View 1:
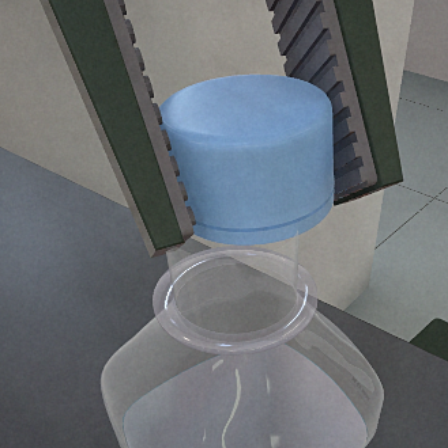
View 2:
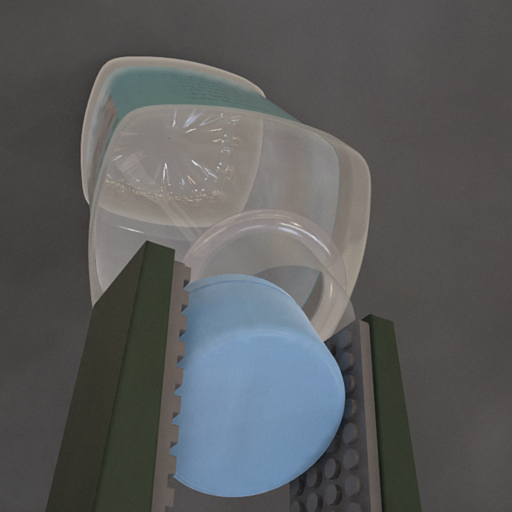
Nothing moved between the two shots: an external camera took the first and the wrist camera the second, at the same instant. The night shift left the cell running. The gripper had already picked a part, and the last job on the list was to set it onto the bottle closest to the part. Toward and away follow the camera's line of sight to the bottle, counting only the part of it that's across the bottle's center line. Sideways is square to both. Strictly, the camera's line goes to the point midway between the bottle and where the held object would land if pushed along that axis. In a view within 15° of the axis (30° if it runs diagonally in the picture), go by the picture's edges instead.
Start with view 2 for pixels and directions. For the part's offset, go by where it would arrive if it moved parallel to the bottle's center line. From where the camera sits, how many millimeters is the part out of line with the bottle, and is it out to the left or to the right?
11.2 mm, to the left

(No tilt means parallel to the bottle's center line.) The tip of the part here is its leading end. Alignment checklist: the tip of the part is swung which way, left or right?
left

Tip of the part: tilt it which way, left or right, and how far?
2° to the right

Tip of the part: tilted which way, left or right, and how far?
2° to the left

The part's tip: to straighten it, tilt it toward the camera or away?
Away, by 4°.

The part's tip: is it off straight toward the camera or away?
Toward, by 4°.
